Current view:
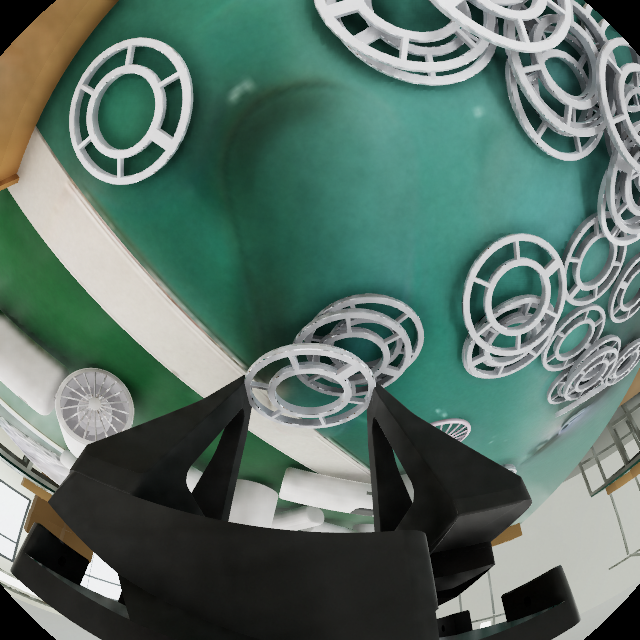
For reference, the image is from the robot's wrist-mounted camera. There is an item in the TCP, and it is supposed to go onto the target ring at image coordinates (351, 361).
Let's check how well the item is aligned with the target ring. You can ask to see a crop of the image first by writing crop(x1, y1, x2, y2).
crop(160, 270, 470, 580)
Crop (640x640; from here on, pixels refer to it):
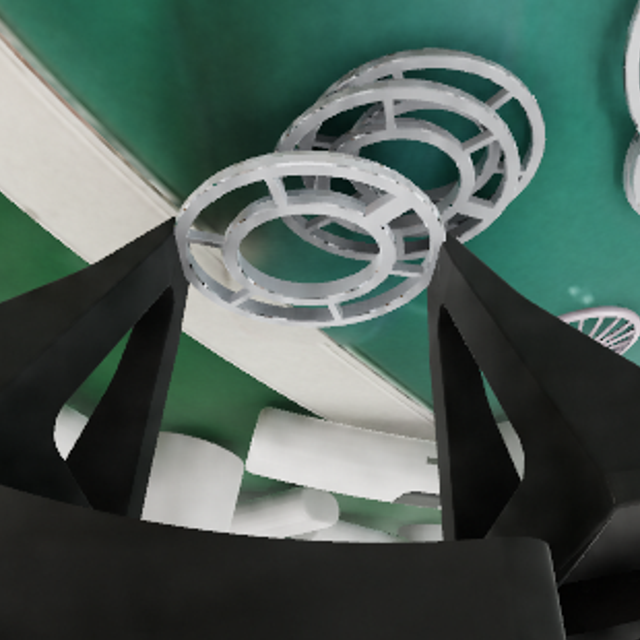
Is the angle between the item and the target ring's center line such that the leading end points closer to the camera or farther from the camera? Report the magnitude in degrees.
0°
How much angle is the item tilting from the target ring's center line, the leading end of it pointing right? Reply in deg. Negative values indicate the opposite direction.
-1
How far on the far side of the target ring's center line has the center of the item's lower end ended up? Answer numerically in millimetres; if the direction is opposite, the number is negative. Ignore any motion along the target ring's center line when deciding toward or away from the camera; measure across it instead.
1.9
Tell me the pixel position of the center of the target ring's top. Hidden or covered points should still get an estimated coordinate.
(395, 188)
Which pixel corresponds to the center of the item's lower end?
(309, 242)
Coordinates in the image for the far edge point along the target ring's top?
(391, 262)
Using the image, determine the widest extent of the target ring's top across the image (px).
253 px
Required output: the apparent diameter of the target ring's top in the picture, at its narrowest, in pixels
173 px
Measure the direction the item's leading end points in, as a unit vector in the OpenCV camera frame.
[-0.02, -0.63, 0.78]
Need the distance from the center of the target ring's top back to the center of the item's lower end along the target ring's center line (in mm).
12.1 mm
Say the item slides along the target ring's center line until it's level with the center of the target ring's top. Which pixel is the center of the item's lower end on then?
(310, 197)
